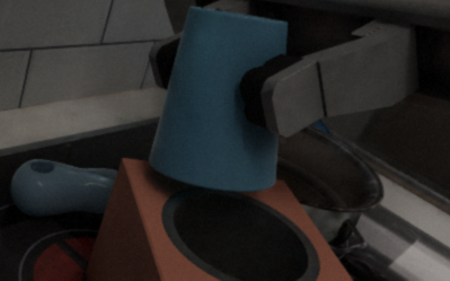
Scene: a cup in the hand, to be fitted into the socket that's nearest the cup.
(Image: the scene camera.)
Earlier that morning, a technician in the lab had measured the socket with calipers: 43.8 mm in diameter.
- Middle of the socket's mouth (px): [241, 235]
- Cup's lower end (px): [211, 170]
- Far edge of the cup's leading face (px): [222, 156]
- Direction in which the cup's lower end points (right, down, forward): [-0.16, 0.97, 0.17]
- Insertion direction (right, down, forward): [-0.31, 0.88, 0.37]
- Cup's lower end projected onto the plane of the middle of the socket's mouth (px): [204, 189]
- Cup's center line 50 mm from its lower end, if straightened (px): [264, 32]
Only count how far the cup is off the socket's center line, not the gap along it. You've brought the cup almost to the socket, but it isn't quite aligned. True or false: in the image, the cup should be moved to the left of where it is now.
False
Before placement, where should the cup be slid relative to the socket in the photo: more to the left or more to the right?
It should be slid more to the right.
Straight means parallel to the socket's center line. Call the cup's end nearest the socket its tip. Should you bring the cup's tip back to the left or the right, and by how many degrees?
The left, 11°
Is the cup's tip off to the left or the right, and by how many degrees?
The right, 11°
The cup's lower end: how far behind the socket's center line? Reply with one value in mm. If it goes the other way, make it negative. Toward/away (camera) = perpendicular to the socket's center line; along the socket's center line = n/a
18.1
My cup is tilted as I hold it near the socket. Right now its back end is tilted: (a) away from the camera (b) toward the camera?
a
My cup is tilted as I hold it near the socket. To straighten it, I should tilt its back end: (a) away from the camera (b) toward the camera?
b
